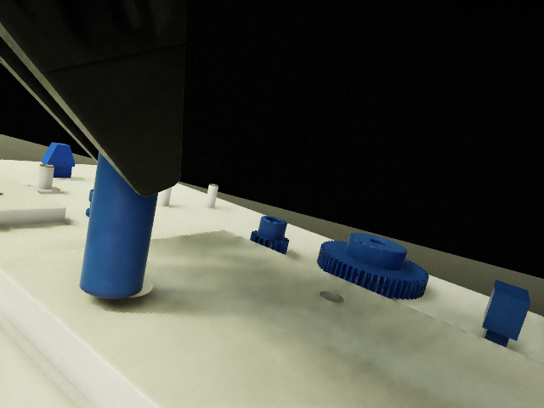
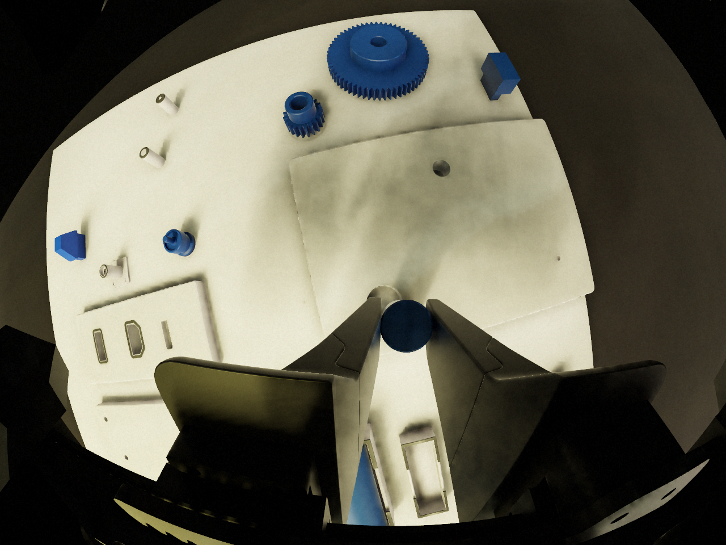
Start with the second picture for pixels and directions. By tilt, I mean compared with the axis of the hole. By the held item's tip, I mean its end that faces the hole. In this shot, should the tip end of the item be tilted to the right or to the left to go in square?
It should be tilted to the left.
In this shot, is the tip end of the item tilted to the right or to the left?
It's tilted to the right.
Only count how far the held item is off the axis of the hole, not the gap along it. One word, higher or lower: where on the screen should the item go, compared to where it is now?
higher
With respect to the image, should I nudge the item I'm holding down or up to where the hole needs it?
up
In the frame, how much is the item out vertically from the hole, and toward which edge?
6.3 mm, toward the bottom edge
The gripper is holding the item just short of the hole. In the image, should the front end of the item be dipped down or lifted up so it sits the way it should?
up
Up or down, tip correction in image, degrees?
Up 1.9°
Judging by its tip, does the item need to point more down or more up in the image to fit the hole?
up
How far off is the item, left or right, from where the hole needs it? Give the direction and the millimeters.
6.8 mm right
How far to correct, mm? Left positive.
6.8 mm
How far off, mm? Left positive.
-6.8 mm
